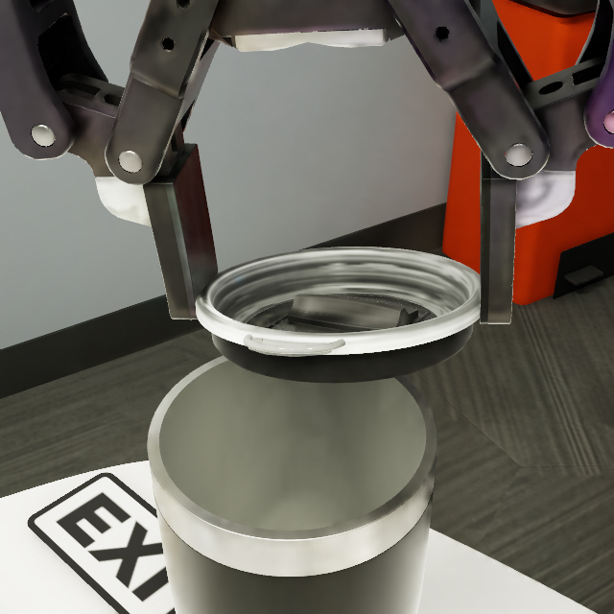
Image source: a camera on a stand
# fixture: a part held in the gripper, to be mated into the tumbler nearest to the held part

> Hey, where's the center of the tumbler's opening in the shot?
(292,428)
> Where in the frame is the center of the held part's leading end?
(341,331)
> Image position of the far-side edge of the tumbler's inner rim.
(295,347)
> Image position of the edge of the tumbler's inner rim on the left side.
(159,428)
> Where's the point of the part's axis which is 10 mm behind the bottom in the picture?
(340,293)
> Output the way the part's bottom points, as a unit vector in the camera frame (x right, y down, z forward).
[0.05, 0.94, 0.33]
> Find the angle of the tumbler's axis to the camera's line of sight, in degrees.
48 degrees
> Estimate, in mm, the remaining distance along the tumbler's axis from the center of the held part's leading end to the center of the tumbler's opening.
17.9 mm
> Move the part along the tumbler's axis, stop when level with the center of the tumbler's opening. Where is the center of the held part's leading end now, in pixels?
(341,387)
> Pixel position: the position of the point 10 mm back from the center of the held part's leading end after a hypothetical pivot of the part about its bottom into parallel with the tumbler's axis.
(342,298)
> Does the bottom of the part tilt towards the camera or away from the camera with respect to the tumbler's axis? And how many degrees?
towards, 16 degrees
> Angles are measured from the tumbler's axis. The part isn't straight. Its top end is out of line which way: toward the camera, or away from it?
away
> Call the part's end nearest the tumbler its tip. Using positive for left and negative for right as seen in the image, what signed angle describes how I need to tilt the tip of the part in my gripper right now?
2°
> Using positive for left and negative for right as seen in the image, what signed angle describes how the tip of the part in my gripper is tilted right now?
-2°
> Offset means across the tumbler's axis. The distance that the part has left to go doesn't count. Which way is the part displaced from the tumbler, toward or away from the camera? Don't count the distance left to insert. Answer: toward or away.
away
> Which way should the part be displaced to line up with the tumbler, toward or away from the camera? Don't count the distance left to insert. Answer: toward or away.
toward
